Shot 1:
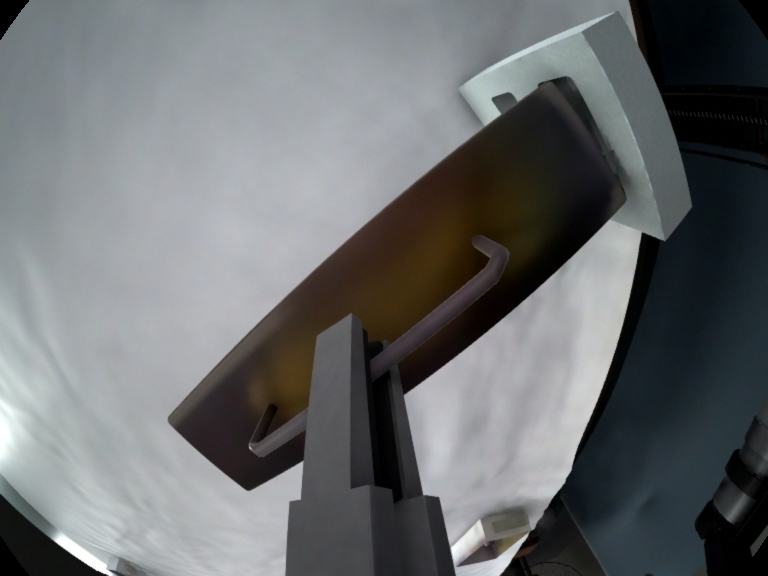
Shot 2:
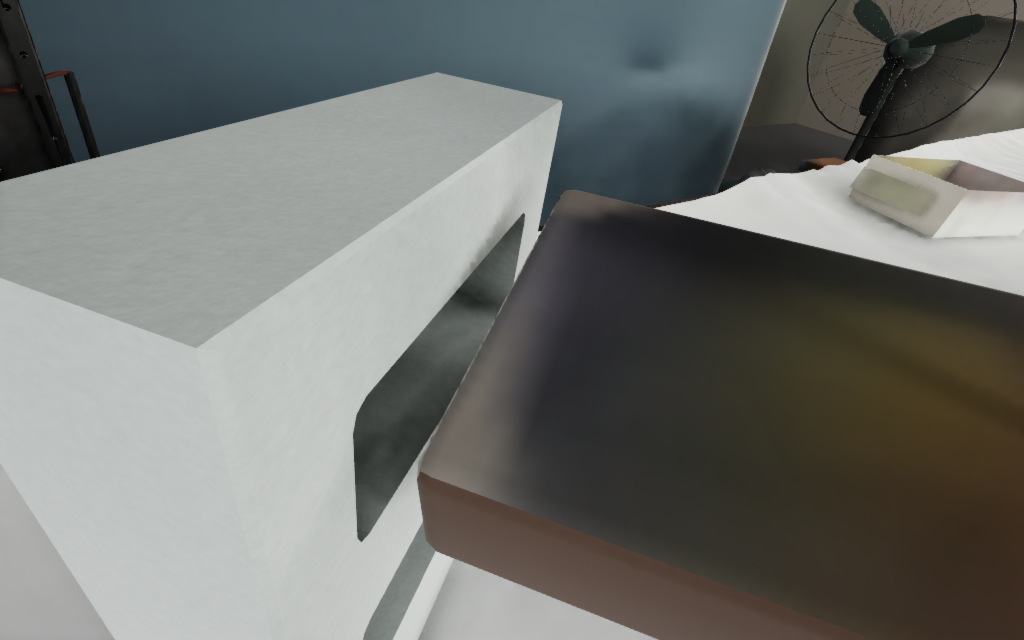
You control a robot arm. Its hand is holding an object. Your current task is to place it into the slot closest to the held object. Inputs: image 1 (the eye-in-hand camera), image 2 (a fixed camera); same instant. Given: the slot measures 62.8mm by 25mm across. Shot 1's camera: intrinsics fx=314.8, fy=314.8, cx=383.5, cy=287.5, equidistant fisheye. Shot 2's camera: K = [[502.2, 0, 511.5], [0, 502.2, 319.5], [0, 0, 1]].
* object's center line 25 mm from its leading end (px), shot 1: x=545, y=175
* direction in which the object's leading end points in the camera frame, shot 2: [-0.94, -0.28, 0.19]
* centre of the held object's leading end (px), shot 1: x=582, y=143

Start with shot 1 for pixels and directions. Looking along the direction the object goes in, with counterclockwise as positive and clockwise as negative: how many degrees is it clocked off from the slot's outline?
12°
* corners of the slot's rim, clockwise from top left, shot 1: x=535, y=84, x=570, y=74, x=628, y=202, x=593, y=193
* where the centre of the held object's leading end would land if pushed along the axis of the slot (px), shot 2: x=456, y=320

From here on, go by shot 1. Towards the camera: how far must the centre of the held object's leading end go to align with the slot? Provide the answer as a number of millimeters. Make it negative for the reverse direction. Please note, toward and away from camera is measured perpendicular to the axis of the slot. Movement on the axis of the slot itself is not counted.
-7

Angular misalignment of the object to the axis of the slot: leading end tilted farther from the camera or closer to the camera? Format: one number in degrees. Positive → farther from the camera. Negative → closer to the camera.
1
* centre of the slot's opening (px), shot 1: x=585, y=141
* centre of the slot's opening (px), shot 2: x=461, y=341
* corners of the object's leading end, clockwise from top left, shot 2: x=562, y=184, x=549, y=271, x=420, y=547, x=406, y=470
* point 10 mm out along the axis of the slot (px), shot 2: x=518, y=360

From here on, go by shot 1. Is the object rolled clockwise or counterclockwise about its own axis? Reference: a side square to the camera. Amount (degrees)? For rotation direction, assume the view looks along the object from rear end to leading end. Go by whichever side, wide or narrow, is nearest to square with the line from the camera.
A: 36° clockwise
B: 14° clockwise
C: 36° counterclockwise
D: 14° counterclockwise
B
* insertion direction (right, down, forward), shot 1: [0.76, -0.63, -0.17]
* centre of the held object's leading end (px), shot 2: x=503, y=335
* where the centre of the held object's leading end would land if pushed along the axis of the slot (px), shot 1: x=592, y=134
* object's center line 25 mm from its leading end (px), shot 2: x=671, y=386
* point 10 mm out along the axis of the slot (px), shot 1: x=572, y=152
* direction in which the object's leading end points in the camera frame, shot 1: [0.76, -0.64, -0.15]
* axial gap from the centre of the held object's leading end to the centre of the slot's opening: 8 mm

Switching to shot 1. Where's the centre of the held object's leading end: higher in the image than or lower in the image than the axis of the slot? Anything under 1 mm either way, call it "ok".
ok

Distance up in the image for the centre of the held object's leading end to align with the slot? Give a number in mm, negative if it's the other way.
0

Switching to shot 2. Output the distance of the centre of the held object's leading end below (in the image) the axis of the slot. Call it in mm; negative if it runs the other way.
-3
